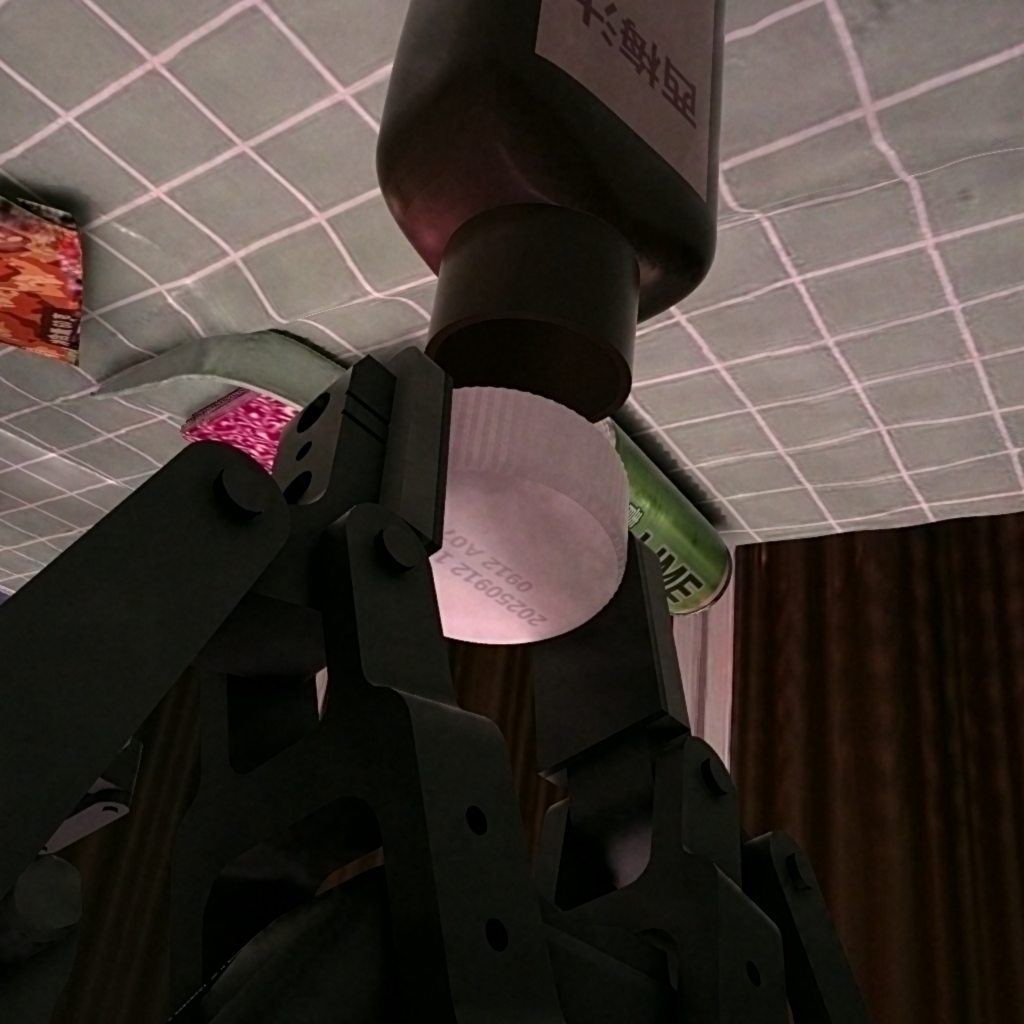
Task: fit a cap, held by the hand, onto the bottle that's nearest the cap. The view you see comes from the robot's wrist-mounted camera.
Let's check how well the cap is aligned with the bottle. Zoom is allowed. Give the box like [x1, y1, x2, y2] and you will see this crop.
[300, 290, 750, 740]
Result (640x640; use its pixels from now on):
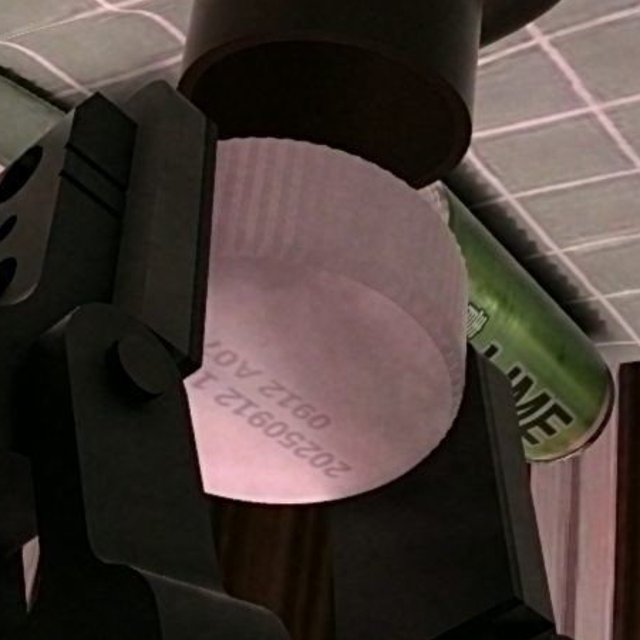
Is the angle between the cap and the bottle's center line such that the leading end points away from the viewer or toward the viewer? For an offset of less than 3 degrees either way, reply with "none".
Away
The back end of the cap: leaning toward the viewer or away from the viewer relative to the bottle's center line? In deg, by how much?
17 degrees toward
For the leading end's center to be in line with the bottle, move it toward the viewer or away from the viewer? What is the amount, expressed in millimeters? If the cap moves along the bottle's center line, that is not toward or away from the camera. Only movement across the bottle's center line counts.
0.3 mm toward
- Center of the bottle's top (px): (322, 124)
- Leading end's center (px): (276, 282)
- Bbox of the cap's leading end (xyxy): [87, 135, 467, 403]
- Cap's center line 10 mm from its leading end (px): (266, 351)
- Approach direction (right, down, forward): [0.12, -0.89, 0.43]
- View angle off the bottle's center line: 56 degrees
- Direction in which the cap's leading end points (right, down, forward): [0.09, -0.73, 0.68]
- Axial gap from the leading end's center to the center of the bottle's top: 21.0 mm
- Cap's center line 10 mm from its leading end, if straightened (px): (264, 365)
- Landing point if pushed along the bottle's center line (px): (300, 122)
